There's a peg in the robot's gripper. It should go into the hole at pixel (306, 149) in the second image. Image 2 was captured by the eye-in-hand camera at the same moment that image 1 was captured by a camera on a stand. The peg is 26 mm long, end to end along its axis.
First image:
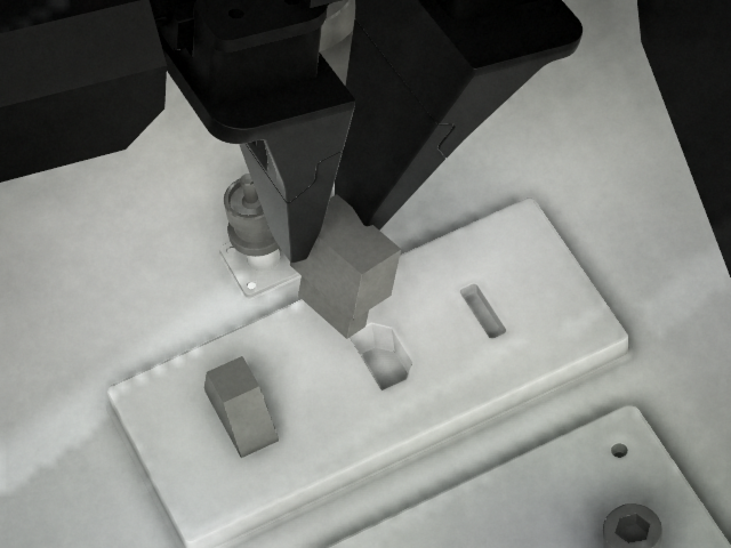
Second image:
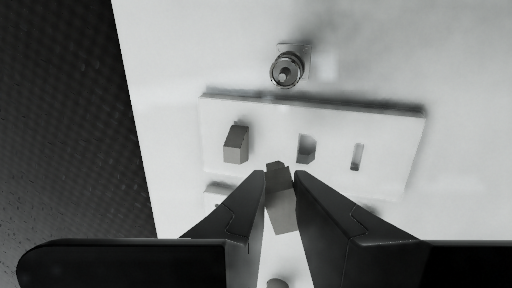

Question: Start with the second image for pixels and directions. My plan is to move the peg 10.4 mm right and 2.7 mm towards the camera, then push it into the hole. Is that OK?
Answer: No. Tilt the peg's back end 14 deg left, pivoting on its leading end. Then make that move, and guide it straight in.
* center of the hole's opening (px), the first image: (383, 352)
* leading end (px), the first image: (334, 309)
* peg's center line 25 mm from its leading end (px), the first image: (348, 236)
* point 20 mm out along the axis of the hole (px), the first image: (376, 305)
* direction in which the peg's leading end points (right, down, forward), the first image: [-0.13, 0.66, 0.74]
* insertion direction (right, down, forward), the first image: [0.09, 0.58, 0.81]
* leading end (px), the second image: (278, 175)
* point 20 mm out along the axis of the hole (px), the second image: (303, 168)
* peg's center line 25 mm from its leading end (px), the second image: (283, 211)
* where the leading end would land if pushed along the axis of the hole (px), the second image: (287, 149)
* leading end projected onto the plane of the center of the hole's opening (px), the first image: (346, 374)
